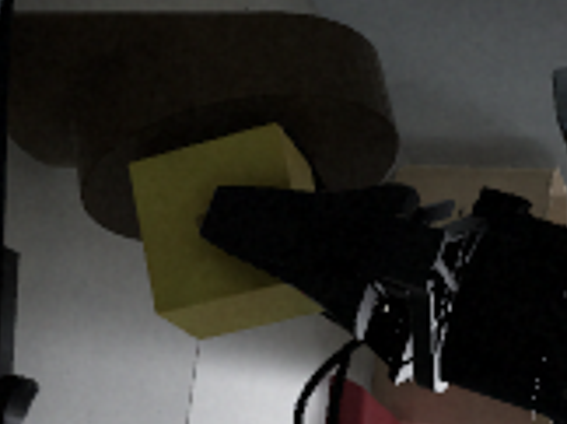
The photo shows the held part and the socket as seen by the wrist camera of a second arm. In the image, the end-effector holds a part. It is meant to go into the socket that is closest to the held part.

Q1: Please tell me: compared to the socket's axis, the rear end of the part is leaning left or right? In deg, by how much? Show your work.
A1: Leading end at (221, 163)
50 mm back along its center line: (246, 284)
If it were straight, that would be at (242, 279)
The difference has a component of 2.7 px right
At about 2.65 px/mm, that's 2.7 / 2.65 = 1.0 mm
Its rear end leans asin(1.0 / 50) = 1° that way, so its leading end points left
So: right, 1 degree
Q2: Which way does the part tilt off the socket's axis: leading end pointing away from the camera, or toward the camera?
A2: toward
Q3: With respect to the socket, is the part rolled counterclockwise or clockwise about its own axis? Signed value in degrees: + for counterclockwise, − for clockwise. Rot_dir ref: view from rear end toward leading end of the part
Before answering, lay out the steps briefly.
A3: Across its leading end, its midline runs from (150, 182) to (294, 143)
Matched to the socket, that would run from (150, 182) to (294, 143)
So it's rolled about 0°
So: 0
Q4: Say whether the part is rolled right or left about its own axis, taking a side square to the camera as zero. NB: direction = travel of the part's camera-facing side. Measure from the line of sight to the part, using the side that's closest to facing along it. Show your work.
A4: Across its leading end, its midline runs from (150, 182) to (294, 143)
Square to the camera, that would run from (147, 178) to (295, 147)
So it's rolled about 11° left
So: left
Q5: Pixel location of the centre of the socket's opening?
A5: (239, 177)
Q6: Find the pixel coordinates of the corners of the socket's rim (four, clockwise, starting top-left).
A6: (147, 167), (292, 126), (326, 188), (191, 223)
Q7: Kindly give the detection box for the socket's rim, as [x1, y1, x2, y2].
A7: [147, 126, 326, 223]
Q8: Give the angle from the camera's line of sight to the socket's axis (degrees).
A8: 64 degrees
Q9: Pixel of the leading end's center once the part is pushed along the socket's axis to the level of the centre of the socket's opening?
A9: (218, 151)
